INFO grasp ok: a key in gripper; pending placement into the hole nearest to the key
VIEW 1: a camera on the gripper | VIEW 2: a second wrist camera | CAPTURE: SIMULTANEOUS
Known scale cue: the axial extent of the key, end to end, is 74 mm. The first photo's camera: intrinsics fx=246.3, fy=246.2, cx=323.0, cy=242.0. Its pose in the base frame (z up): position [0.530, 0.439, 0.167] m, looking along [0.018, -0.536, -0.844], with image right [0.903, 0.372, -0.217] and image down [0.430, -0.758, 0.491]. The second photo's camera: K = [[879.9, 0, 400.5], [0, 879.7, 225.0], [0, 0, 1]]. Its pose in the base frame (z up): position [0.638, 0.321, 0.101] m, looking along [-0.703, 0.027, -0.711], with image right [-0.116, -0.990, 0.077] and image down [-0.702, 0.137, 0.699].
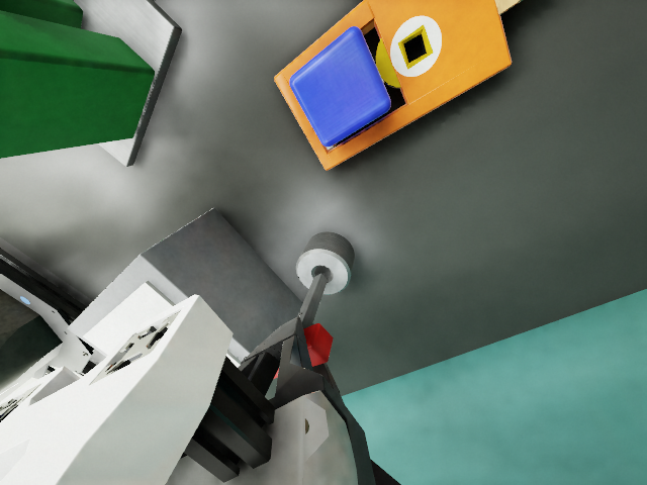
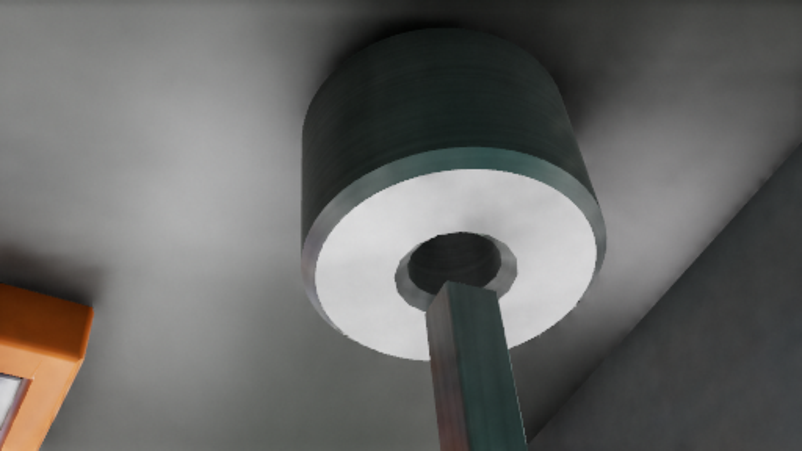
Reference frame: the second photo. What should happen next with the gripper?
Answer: It's lined up and straight, so slide it straight in.
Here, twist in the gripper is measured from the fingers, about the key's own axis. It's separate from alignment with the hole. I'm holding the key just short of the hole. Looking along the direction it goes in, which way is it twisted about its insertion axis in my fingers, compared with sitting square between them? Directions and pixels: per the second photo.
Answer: Counterclockwise
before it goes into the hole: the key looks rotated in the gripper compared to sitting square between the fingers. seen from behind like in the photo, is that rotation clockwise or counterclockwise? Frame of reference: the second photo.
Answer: counterclockwise
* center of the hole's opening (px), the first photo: [322, 274]
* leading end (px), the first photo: [321, 278]
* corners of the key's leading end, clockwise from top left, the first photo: [313, 276], [321, 272], [328, 280], [320, 284]
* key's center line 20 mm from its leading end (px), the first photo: [314, 295]
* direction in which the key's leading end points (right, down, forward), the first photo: [0.23, -0.48, 0.85]
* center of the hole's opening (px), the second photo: [456, 275]
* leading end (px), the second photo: [460, 301]
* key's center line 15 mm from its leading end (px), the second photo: [474, 392]
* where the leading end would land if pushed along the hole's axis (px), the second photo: [455, 274]
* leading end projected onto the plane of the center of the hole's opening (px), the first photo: [322, 274]
